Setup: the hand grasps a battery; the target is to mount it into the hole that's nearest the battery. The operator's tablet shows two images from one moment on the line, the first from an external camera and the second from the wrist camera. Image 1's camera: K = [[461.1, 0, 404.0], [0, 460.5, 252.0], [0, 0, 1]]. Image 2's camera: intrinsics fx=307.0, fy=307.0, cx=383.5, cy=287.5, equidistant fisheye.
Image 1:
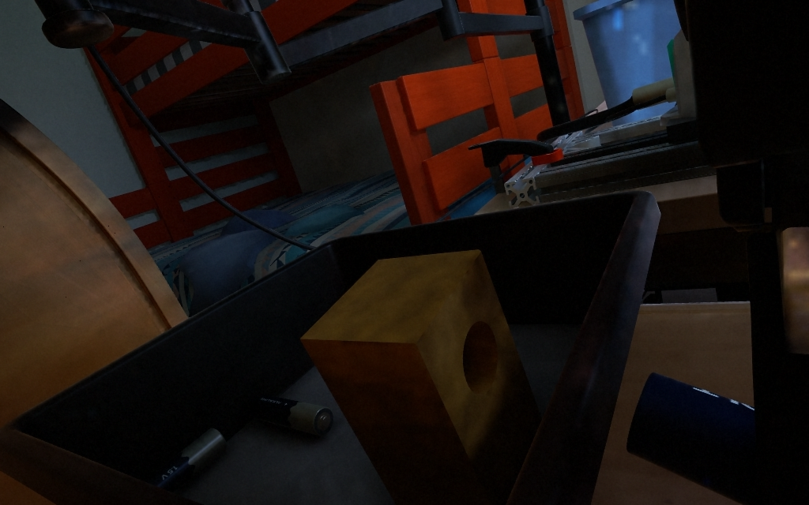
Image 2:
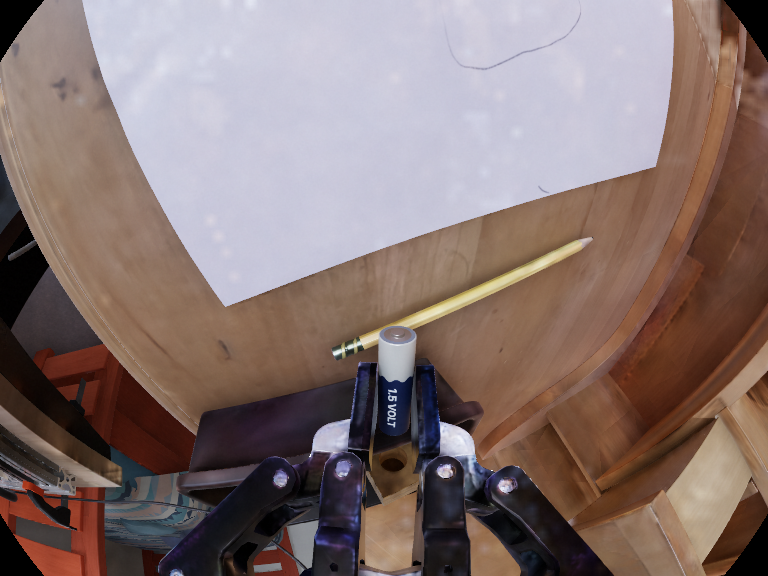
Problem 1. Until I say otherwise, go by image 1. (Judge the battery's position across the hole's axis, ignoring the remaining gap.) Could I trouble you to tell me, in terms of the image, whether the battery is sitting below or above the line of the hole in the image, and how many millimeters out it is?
Below, 7 mm
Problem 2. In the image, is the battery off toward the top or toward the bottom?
Bottom
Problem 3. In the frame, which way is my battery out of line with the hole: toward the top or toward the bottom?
bottom
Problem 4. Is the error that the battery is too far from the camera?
Yes
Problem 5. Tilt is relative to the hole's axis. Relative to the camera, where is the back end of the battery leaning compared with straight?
Away from the camera
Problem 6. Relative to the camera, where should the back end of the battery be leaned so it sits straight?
Toward the camera
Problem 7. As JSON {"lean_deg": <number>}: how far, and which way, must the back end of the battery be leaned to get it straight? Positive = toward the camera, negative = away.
{"lean_deg": 5}
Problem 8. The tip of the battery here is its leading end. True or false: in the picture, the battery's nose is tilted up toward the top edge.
True
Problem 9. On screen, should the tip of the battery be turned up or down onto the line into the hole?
down
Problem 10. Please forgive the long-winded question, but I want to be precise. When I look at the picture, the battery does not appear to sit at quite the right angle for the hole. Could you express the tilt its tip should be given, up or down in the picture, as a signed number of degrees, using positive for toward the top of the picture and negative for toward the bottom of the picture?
-18°
